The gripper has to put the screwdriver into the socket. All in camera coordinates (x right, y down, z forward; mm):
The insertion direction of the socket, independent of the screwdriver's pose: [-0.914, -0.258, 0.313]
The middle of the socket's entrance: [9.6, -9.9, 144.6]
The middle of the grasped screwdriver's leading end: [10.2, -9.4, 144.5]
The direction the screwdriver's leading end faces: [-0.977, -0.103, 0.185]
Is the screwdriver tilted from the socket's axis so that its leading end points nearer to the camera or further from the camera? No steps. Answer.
Nearer
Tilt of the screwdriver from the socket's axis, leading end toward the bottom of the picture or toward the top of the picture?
Down
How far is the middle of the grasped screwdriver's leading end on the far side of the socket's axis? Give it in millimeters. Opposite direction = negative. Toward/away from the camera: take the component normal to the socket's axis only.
0.1
